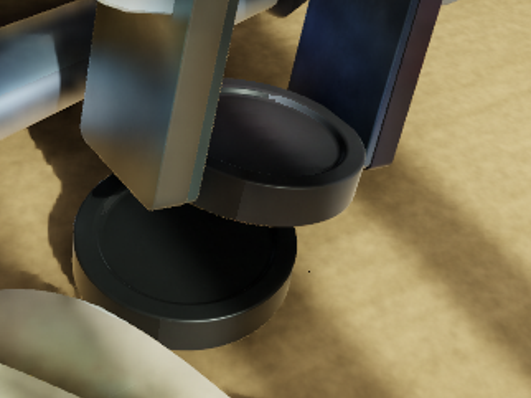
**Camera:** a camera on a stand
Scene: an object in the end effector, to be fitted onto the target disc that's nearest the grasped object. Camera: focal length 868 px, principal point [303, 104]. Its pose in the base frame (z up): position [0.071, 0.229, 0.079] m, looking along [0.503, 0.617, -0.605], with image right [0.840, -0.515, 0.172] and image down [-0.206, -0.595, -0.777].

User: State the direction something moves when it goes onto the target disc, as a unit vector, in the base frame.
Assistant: [0.00, 0.00, -1.00]
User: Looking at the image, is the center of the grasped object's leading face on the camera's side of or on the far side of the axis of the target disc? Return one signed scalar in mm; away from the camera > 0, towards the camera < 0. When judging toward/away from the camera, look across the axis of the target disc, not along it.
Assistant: 9.4
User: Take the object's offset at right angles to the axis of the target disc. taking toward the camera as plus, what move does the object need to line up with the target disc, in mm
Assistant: +9.4 mm
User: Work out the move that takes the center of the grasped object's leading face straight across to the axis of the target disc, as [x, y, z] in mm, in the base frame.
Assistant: [-11.4, -3.7, 0.0]
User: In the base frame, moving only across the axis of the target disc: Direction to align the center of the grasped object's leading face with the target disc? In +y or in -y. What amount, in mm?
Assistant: -y, 3.7 mm
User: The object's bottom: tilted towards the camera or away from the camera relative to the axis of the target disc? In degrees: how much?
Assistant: towards, 13 deg
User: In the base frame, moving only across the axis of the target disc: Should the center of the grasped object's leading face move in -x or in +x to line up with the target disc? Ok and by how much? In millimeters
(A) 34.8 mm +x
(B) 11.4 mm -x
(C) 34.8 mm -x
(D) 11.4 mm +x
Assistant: B
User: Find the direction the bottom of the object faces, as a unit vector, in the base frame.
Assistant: [-0.18, -0.14, -0.97]
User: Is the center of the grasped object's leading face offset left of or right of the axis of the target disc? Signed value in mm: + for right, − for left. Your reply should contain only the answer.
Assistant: 7.5
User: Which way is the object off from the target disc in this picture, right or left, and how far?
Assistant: Right, 7.5 mm
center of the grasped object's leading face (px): [250, 165]
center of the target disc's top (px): [188, 230]
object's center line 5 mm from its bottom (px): [258, 136]
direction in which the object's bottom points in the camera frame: [-0.24, 0.88, 0.41]
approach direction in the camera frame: [-0.17, 0.78, 0.61]
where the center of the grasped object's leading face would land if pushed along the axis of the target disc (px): [245, 192]
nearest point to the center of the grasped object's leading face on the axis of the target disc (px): [191, 201]
